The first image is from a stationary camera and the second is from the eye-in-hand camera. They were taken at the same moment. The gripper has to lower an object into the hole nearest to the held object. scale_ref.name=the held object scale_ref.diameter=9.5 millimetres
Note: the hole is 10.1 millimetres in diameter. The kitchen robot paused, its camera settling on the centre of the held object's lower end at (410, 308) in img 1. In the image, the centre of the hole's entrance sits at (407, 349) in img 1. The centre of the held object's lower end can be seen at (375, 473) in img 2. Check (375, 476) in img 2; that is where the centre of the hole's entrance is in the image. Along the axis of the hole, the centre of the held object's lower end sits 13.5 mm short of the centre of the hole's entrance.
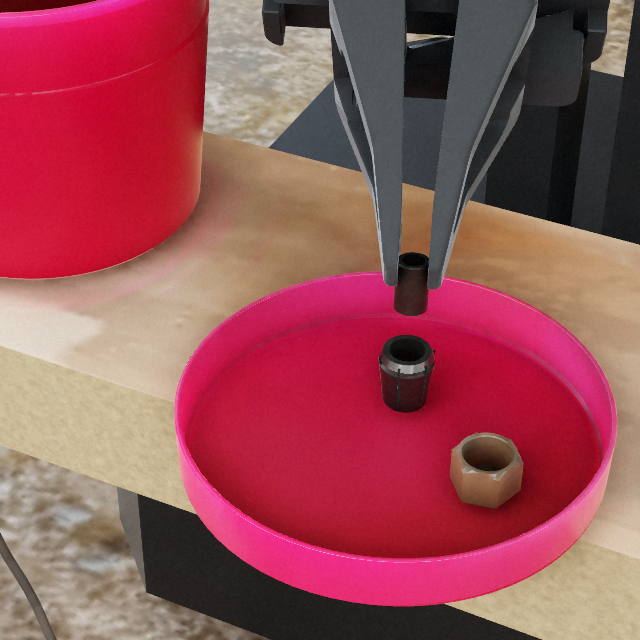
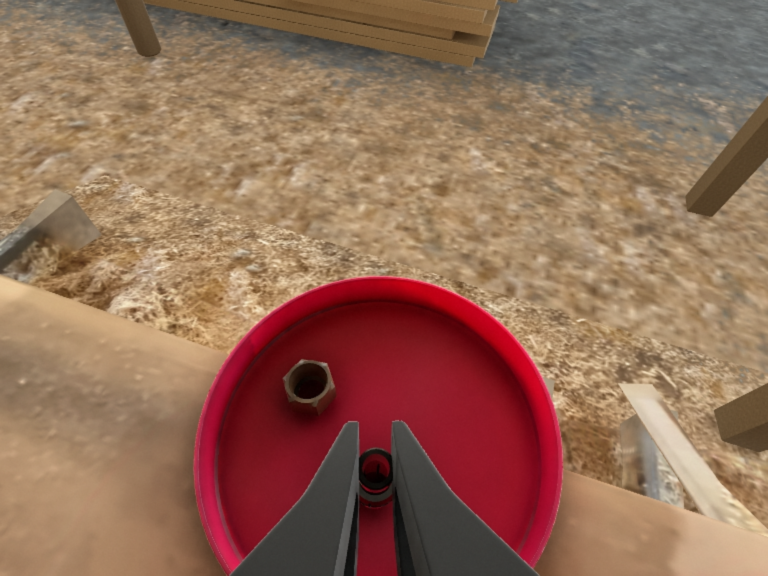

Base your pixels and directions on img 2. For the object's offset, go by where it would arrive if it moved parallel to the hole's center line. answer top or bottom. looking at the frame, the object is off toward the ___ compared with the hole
bottom
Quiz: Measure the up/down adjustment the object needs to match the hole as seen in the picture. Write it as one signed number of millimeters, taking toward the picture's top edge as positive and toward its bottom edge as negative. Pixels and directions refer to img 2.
+1.7 mm
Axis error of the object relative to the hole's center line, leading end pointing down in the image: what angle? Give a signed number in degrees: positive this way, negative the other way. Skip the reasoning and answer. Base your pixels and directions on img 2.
-6.9
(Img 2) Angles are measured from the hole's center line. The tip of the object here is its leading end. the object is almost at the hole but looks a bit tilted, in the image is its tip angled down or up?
its tip is angled up.
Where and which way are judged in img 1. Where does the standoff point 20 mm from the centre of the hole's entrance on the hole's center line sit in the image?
(410, 292)
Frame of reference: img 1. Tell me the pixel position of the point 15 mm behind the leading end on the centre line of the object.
(413, 260)
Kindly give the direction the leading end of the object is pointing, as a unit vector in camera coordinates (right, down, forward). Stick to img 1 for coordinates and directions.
[-0.03, 0.85, 0.52]
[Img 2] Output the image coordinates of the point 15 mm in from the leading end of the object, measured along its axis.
(376, 468)
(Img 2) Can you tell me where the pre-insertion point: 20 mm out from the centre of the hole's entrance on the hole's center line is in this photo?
(376, 461)
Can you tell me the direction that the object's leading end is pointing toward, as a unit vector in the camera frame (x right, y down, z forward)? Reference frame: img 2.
[-0.02, 0.47, 0.88]
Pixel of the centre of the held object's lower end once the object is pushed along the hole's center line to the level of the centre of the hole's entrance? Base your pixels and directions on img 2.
(374, 482)
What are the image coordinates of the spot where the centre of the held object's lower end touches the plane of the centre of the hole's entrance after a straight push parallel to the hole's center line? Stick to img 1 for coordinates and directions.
(408, 346)
